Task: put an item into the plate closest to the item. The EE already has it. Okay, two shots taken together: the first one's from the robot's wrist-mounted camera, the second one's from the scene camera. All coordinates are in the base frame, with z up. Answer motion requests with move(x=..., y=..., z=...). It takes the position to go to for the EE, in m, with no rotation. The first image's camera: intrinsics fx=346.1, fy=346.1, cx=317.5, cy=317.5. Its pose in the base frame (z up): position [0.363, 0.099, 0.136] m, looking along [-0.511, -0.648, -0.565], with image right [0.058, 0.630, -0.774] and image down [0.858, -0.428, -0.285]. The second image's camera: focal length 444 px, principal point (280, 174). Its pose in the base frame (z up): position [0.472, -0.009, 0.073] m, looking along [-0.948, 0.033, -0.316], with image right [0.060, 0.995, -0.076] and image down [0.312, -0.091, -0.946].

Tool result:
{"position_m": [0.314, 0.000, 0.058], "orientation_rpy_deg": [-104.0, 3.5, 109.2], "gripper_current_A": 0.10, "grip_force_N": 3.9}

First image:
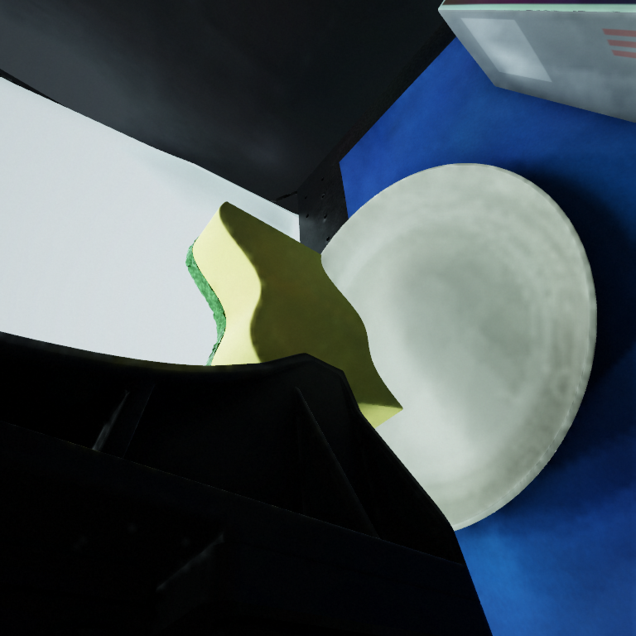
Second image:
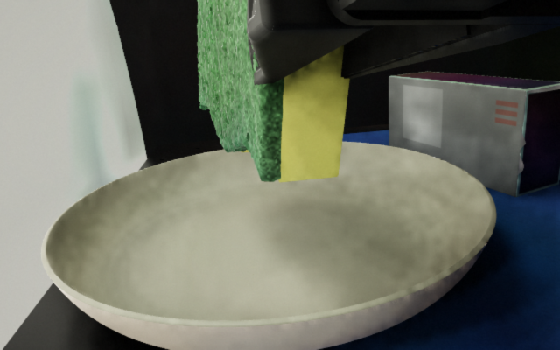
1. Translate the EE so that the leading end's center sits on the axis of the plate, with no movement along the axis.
move(x=0.305, y=0.004, z=0.058)

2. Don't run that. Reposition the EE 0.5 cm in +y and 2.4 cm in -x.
move(x=0.290, y=0.005, z=0.058)
